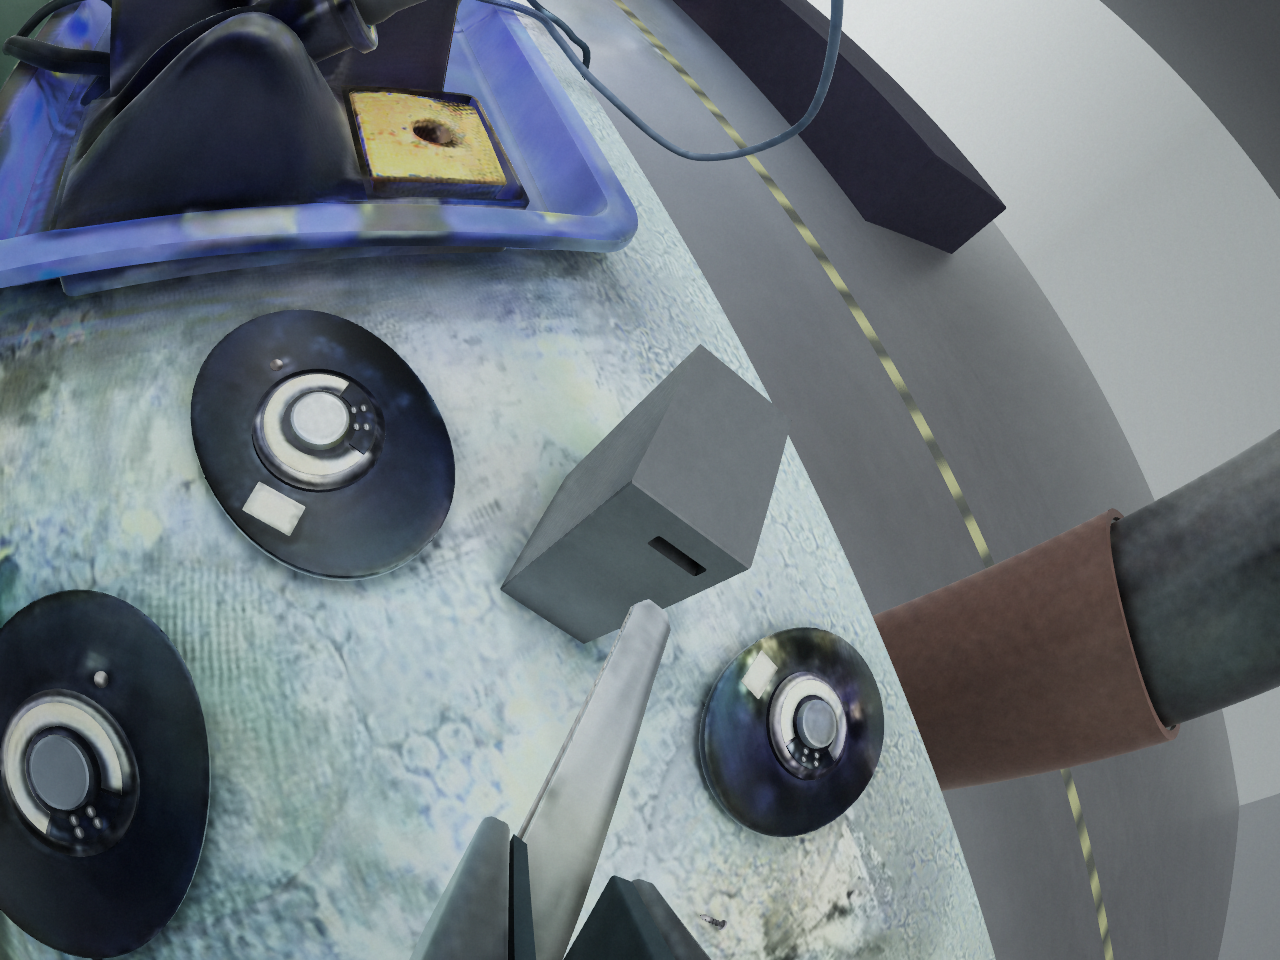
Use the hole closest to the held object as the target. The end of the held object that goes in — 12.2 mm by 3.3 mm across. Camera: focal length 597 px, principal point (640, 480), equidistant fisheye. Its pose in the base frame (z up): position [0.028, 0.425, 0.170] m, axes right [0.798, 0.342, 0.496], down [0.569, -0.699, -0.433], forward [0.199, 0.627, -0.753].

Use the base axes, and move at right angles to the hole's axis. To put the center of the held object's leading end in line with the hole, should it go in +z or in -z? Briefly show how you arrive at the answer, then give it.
Move right ≈ 0.3 mm, along [0.92, 0.00, 0.38]
Move away from the camera ≈ 1.6 mm, along [0.38, 0.00, -0.92]
z: 0.3 × 0.38 + 1.6 × -0.92 = -1.4 mm
So: -z
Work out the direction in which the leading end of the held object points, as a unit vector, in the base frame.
[0.06, 0.98, -0.19]
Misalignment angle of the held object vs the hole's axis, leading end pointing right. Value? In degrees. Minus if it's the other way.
-1
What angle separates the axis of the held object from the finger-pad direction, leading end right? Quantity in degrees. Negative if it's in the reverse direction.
1
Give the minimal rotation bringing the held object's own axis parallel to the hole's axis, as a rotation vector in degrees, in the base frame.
[11, 0, 4]
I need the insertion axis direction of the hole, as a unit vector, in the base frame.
[0.00, 1.00, 0.00]
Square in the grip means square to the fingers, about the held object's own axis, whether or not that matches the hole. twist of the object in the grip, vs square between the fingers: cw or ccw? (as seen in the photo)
cw
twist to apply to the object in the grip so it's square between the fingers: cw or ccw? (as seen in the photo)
ccw
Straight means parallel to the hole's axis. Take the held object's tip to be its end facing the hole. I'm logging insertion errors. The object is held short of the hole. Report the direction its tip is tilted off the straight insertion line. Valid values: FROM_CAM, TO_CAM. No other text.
FROM_CAM
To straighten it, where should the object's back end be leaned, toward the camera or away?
It should be leaned away from the camera.
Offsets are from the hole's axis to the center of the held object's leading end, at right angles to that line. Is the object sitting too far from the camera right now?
No
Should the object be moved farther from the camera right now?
Yes
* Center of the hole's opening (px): (677, 556)
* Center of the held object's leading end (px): (654, 608)
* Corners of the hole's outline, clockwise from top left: (646, 543), (658, 535), (707, 570), (694, 576)
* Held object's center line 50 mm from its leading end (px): (566, 830)
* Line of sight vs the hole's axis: 56°
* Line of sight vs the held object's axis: 50°
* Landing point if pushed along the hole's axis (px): (677, 552)
